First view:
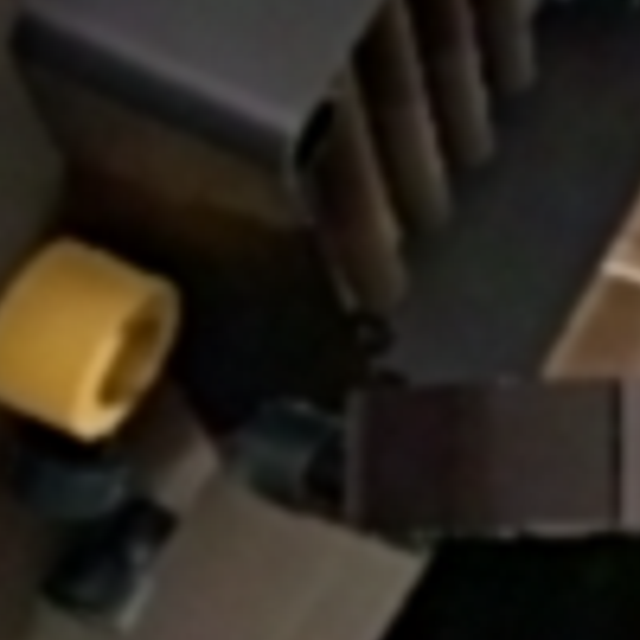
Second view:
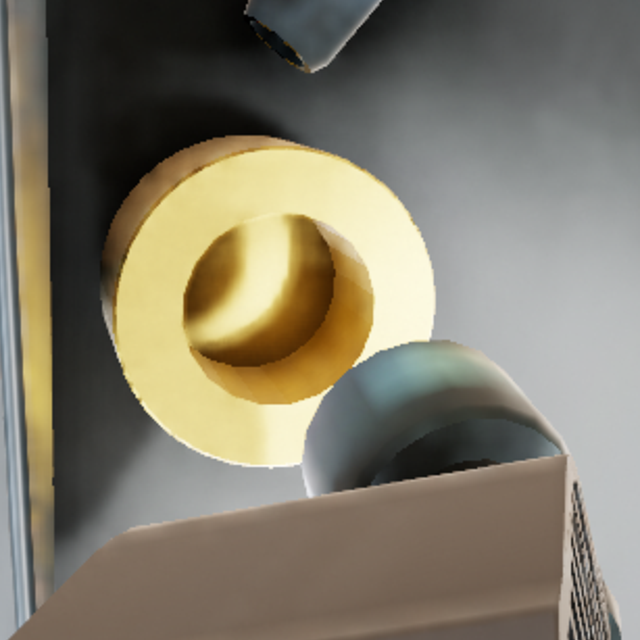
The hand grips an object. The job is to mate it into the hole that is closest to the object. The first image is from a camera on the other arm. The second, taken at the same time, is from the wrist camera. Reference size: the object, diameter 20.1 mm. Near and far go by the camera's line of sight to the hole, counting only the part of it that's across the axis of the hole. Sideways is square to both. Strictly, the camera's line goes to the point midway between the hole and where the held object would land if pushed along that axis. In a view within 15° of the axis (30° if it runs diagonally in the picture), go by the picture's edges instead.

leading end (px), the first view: (261, 444)
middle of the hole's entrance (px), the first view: (129, 362)
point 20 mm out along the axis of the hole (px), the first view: (228, 406)
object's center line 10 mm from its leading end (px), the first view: (309, 464)
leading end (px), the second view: (411, 440)
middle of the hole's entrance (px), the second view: (280, 309)
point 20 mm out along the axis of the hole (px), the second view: (322, 348)
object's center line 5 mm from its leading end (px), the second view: (429, 468)
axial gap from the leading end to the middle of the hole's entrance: 30 mm
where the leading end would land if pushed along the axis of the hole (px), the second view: (330, 364)
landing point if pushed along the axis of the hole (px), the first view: (106, 376)
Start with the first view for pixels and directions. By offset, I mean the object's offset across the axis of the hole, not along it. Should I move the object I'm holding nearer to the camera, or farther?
I should move it farther.
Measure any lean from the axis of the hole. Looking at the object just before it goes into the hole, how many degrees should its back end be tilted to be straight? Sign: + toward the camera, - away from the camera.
-12°
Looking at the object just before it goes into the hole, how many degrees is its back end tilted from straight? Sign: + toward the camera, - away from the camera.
+12°
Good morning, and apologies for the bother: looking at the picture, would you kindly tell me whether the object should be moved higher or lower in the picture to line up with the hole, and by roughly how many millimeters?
Higher, by 4 mm
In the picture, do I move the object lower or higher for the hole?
Move it higher in the picture.
